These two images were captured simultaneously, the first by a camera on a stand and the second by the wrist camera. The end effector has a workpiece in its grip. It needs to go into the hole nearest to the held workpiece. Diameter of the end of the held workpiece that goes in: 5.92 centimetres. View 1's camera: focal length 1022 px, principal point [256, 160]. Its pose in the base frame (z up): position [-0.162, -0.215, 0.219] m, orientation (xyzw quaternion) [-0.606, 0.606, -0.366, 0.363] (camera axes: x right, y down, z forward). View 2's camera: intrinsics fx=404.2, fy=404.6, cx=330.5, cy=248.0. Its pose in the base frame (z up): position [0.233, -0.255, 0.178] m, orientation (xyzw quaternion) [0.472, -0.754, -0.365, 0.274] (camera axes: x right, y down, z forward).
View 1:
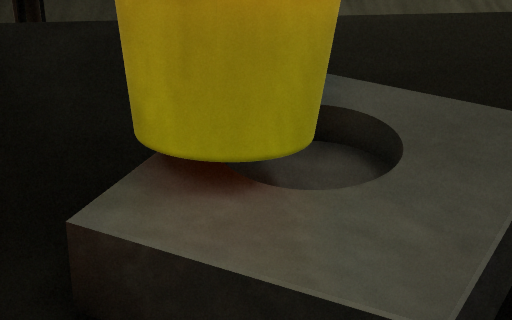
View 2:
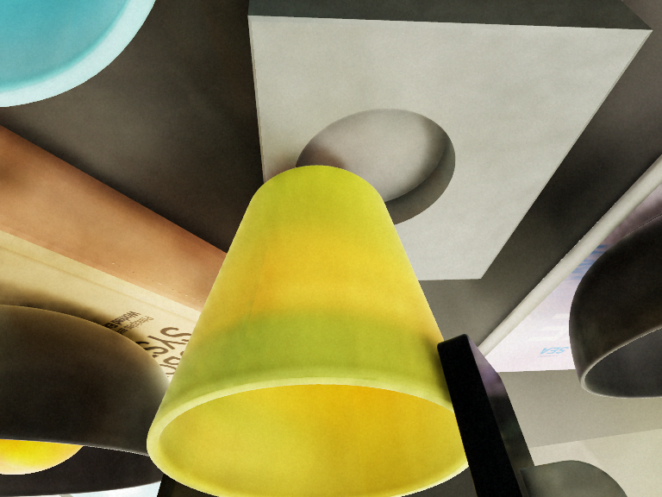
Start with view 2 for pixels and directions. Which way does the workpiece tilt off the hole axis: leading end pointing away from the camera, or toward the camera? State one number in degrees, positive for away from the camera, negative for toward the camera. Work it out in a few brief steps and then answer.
Leading end at [317, 224]
50 mm back along its center line: [317, 332]
If it were straight, that would be at [325, 346]
The difference has a component of 12.3 px toward the camera
At about 1.33 px/mm, that's 12.3 / 1.33 = 9.2 mm
Its rear end leans asin(9.2 / 50) = 11° that way, so its leading end points away from the camera
=> 11
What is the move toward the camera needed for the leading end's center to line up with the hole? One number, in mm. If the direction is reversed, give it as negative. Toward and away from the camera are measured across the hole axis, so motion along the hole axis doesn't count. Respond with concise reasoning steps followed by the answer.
View 2: leading end at [317, 224], hole at [374, 179]
View 1: leading end at [224, 137], hole at [309, 143]
Let g be the gap along the axis, d the offset away from view 2's camera, and s the offset to the right in view 2
s ≈ -23.3 mm
In view 2 it looks 12.9 mm out along the axis: 0.71 g + 0.7 d + 0.08 s = 12.9
In view 1 it looks 1.2 mm out along the axis: 0.89 g - 0.44 d - 0.11 s = 1.2
Solving: g = 5.9 mm, d = 15.1 mm
=> 15.1
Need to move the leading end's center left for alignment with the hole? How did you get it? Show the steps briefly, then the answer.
Leading end at [317, 224], hole at [374, 179]
Gap along the axis ≈ 5.9 mm
Pushed straight in, it lands at [316, 213]
Its miss has a component of 60.9 px left
Scale that way ≈ 2.61 px/mm
Offset = 60.9 / 2.61 = 23.3 mm
=> no
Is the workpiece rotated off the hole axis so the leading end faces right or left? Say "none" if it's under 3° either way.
none
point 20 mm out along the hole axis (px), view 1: [311, 85]
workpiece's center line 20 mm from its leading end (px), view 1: [226, 73]
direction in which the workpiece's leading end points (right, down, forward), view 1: [-0.03, 0.95, 0.30]
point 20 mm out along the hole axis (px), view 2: [381, 220]
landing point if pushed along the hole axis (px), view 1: [224, 154]
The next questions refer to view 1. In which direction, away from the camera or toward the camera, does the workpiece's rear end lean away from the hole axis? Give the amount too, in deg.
11° away
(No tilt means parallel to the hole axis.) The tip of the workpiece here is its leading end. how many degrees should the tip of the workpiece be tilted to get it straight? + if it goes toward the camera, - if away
-11°
